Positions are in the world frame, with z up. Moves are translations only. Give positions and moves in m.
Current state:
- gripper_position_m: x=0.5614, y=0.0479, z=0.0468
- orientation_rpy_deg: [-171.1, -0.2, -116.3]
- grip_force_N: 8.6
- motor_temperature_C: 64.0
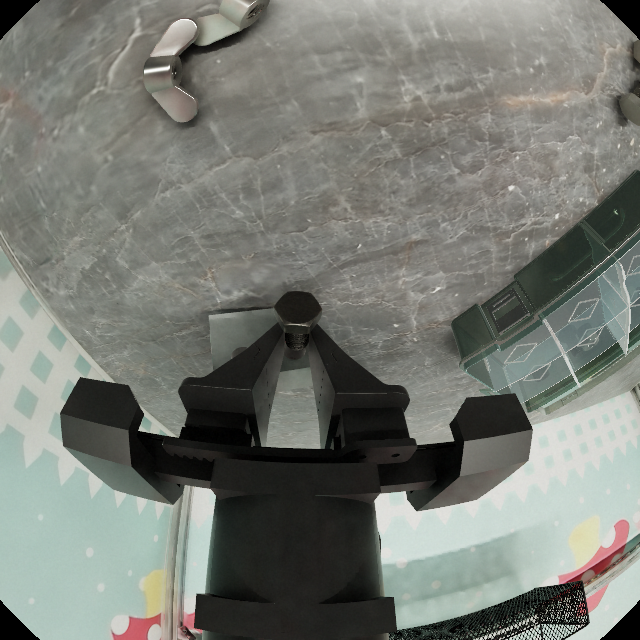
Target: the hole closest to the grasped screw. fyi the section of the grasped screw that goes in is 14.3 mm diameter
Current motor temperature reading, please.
64.0 C
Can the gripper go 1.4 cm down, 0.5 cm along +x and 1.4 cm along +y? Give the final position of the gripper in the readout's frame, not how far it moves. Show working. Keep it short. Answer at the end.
Now at x=0.5614, y=0.0479, z=0.0468
Move by x=0.0050, y=0.0140, z=-0.0140
x: 0.5614 + 0.0050 = 0.5664
y: 0.0479 + 0.0140 = 0.0619
z: 0.0468 - 0.0140 = 0.0328
Final answer: x=0.5664, y=0.0619, z=0.0328
